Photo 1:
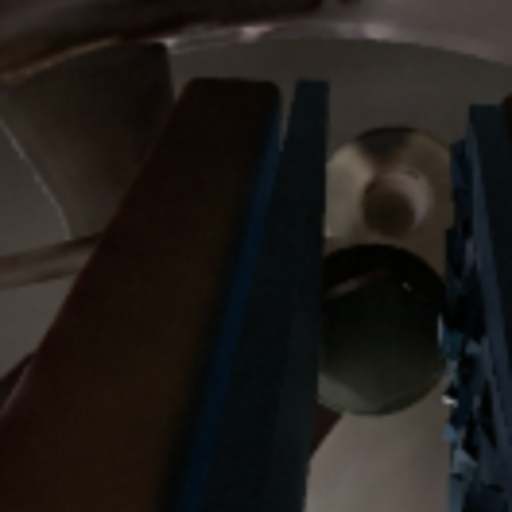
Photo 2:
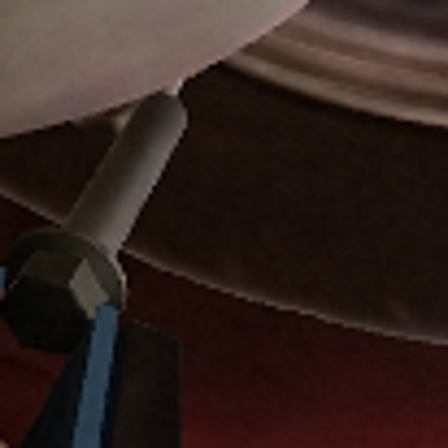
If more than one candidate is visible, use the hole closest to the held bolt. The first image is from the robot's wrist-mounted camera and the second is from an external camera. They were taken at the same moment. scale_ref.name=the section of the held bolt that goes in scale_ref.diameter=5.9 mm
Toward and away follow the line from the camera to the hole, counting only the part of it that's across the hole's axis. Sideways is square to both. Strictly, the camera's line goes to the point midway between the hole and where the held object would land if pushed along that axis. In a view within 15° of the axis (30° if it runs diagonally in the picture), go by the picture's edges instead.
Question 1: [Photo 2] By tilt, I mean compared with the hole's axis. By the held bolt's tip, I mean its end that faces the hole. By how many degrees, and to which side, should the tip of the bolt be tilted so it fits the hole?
5° to the left
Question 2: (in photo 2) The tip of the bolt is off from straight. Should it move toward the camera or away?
toward
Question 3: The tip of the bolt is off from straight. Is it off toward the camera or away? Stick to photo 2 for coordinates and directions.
away
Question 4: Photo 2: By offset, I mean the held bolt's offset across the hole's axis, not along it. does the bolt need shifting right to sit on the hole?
no
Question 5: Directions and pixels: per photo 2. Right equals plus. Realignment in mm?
-6.8 mm
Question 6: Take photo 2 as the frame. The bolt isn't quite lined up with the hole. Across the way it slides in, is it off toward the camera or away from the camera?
toward
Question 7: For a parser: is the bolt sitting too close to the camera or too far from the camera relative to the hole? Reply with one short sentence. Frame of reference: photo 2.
It is too close to the camera.
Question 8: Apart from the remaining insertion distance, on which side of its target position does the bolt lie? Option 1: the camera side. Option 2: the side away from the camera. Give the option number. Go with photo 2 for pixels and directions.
1
